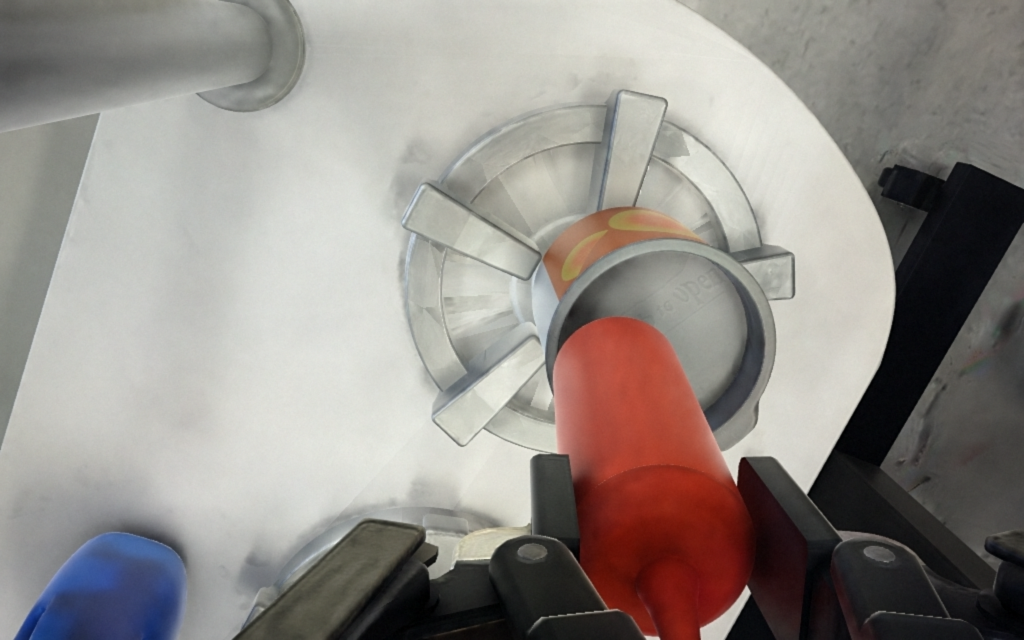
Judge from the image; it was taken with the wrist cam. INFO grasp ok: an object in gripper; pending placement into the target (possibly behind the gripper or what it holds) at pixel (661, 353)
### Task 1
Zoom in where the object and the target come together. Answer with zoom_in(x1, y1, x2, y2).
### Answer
zoom_in(230, 50, 820, 640)
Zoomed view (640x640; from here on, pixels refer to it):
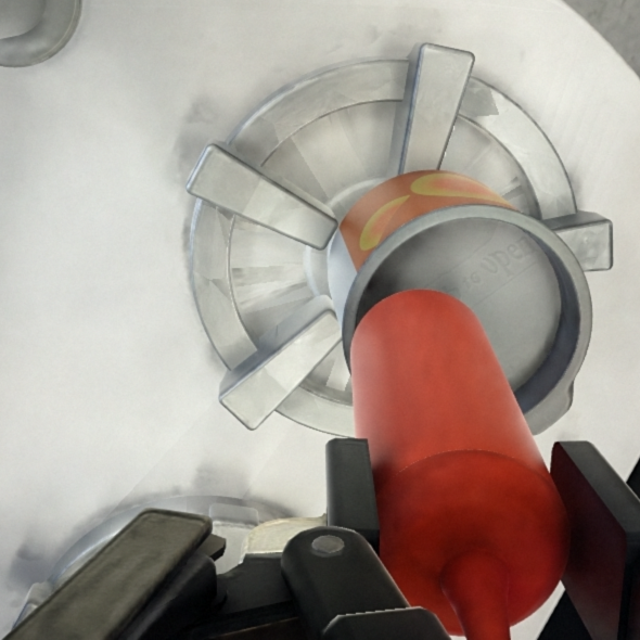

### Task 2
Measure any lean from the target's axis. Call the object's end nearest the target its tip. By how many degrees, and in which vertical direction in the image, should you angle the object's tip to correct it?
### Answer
1.8° down

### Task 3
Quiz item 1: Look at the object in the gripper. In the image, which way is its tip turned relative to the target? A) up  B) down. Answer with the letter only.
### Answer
A

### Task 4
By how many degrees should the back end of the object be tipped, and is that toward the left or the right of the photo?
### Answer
5.9°, toward the right.

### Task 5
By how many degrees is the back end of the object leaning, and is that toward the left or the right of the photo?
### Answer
5.9°, toward the left.

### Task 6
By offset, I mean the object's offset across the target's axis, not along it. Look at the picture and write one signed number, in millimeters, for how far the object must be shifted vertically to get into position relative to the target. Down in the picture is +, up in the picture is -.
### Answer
-3 mm

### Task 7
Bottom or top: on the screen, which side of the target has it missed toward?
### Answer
bottom
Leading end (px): (418, 351)
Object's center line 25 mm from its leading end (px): (428, 393)
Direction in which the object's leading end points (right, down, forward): [0.02, -0.32, 0.95]
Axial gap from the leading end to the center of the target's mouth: 8 mm
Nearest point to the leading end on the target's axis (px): (475, 339)
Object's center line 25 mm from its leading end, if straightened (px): (440, 390)
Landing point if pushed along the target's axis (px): (412, 340)
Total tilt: 6.1 degrees
